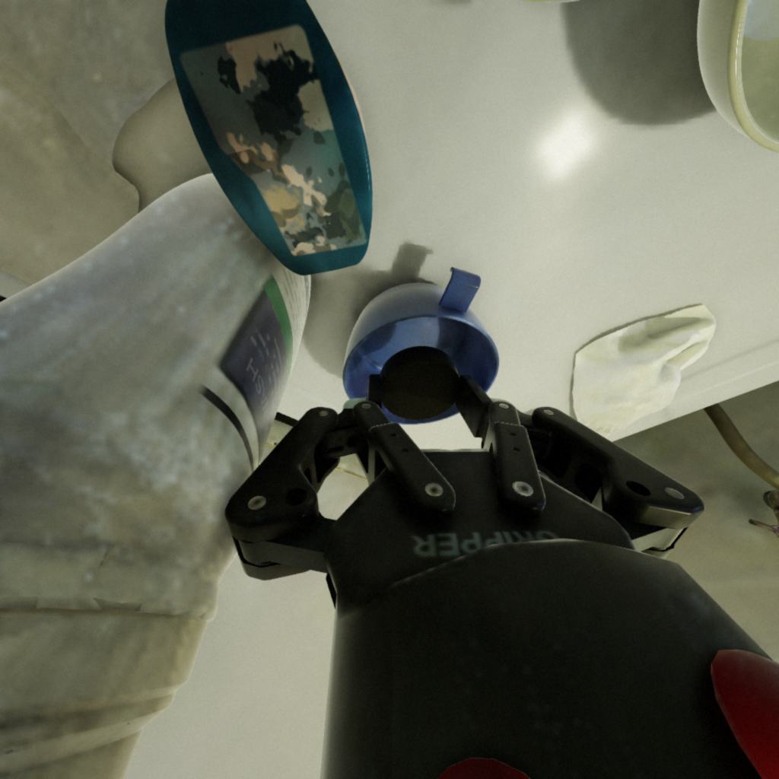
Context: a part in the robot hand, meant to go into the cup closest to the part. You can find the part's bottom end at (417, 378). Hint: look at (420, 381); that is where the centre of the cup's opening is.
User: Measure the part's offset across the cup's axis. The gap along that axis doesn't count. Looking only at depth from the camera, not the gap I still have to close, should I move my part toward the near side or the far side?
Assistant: Toward the far side.
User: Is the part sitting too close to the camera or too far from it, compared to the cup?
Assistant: Too close
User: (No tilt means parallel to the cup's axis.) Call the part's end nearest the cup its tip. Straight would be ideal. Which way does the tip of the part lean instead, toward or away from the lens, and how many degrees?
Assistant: Away from the lens, 6°
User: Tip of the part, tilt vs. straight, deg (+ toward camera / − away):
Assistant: -6°
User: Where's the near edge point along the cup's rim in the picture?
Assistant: (409, 318)
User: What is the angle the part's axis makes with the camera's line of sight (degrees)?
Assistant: 40
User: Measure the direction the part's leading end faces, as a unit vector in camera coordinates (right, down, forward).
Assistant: [-0.04, -0.67, 0.74]
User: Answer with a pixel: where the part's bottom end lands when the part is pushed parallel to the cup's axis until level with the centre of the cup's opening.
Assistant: (416, 370)
